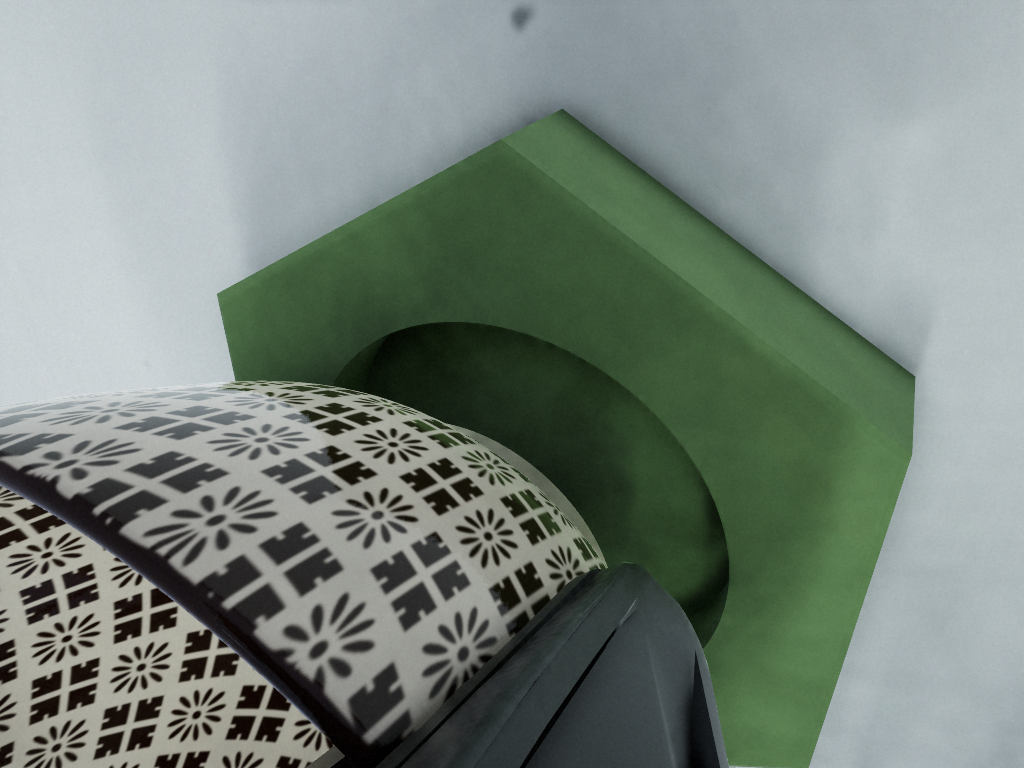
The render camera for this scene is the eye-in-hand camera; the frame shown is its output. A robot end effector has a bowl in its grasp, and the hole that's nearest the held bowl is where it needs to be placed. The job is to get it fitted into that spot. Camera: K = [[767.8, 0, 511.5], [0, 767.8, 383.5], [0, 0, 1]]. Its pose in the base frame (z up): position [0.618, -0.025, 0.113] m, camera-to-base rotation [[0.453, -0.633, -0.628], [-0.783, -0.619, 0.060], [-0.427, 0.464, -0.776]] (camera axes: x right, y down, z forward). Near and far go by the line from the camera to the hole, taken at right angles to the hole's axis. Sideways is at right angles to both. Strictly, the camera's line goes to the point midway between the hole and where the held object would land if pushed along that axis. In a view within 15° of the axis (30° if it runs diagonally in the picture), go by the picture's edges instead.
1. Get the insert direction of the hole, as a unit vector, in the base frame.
[0.00, 0.00, -1.00]
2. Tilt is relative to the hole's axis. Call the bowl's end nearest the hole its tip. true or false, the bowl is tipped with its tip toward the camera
true
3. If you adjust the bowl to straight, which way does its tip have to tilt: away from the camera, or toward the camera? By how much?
Away from the camera, 3 degrees
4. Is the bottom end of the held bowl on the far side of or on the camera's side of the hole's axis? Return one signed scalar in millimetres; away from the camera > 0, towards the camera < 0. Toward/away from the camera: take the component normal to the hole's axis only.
4.8
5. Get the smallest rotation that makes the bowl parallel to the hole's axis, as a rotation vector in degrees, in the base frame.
[4, 3, 0]
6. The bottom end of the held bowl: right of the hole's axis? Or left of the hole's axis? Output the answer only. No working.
left
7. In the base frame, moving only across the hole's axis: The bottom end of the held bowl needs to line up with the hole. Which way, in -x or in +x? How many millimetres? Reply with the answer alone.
4.9 mm +x
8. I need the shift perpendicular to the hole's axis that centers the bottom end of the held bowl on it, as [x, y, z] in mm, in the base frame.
[4.9, -0.9, 0.0]
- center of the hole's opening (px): (502, 527)
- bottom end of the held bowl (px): (475, 552)
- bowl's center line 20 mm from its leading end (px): (405, 632)
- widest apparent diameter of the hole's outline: 455 px
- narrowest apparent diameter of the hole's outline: 313 px
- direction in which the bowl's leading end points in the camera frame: [0.50, -0.45, 0.74]
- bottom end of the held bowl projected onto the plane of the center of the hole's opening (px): (485, 538)
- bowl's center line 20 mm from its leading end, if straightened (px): (414, 635)
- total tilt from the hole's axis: 5°
